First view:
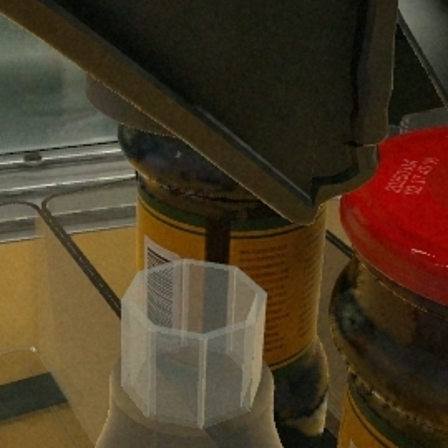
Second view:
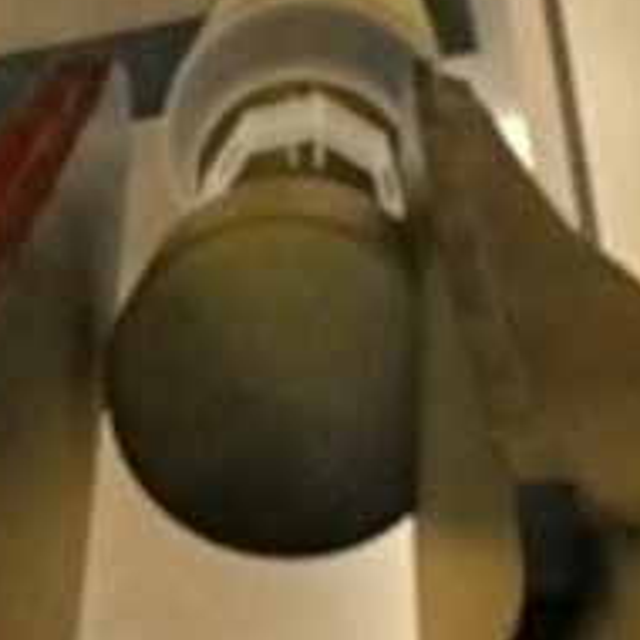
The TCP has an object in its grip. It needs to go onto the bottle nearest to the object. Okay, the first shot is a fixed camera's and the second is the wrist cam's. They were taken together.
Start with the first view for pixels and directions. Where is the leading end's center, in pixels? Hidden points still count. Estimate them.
(188, 98)
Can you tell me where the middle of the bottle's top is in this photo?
(194, 296)
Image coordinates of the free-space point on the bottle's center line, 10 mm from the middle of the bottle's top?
(196, 237)
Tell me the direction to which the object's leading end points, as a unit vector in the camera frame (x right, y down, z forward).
[-0.09, 0.89, 0.45]
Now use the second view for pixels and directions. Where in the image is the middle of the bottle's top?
(301, 224)
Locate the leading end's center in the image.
(293, 335)
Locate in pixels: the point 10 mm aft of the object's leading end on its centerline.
(289, 365)
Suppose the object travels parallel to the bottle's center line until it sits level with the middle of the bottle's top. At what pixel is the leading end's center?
(302, 240)
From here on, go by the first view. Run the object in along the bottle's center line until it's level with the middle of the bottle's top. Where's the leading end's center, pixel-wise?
(183, 298)
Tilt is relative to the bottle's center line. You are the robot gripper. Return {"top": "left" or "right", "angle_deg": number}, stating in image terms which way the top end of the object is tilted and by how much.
{"top": "right", "angle_deg": 4}
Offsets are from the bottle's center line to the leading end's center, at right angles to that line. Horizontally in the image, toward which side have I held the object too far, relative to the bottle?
The left.
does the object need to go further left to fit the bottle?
no
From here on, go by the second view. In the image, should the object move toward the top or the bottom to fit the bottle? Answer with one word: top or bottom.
top
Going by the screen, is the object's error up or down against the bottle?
The error is down on the screen.
